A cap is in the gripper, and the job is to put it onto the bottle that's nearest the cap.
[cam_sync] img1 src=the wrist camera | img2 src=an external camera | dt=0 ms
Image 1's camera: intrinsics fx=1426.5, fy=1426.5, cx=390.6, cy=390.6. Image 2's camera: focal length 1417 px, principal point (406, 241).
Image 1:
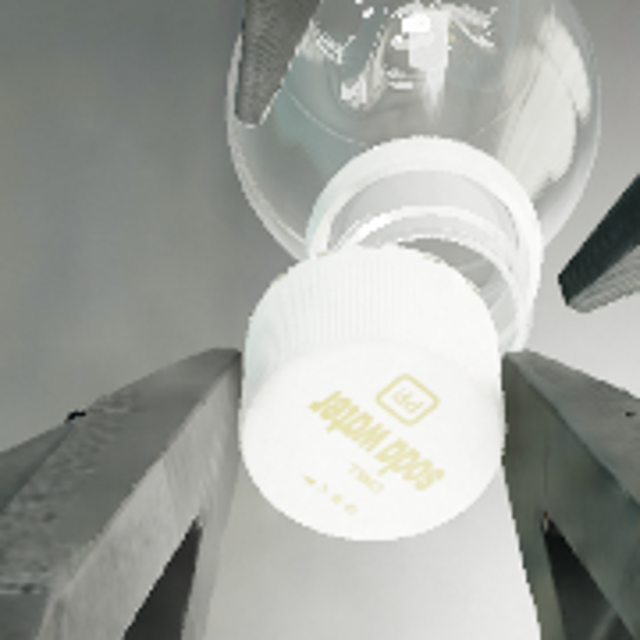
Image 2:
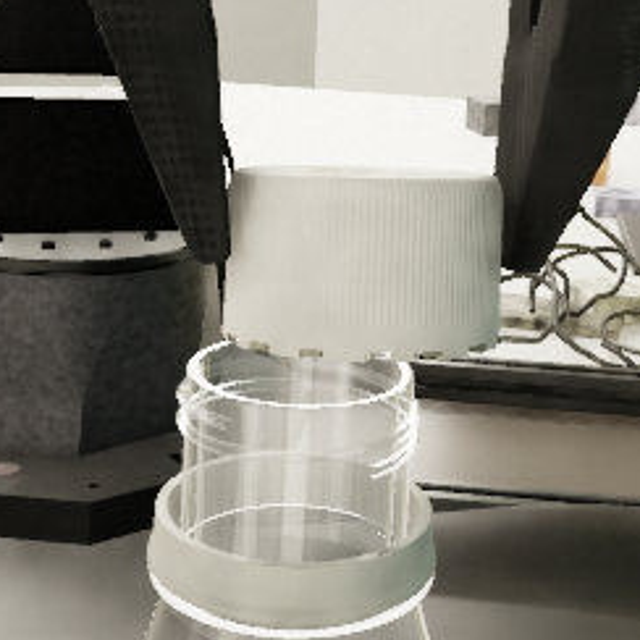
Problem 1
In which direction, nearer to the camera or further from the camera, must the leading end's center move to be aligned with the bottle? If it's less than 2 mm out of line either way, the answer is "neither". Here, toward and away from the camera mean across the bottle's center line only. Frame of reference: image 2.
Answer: Nearer
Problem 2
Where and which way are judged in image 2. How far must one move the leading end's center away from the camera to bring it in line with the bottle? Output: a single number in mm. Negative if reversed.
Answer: -3.5
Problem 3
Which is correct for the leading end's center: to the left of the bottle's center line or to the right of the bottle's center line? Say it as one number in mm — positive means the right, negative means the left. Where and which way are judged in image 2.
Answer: 6.4
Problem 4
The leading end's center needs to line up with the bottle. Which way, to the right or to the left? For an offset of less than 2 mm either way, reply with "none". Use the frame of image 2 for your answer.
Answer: Left
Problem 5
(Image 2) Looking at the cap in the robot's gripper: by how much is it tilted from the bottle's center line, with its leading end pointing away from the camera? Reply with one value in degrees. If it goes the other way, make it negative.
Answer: -9
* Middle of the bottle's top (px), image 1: (427, 321)
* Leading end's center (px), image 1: (371, 351)
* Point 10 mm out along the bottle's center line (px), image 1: (430, 358)
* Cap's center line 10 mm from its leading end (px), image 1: (372, 401)
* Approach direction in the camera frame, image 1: [-0.01, -0.47, 0.88]
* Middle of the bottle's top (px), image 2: (301, 368)
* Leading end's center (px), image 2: (361, 337)
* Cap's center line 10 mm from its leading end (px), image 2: (364, 247)
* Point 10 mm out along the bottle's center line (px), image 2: (305, 278)
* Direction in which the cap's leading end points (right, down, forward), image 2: [-0.03, 1.00, 0.09]
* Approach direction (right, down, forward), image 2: [-0.06, 0.97, 0.24]
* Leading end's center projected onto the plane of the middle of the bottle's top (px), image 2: (360, 360)
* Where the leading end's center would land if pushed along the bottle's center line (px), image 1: (372, 341)
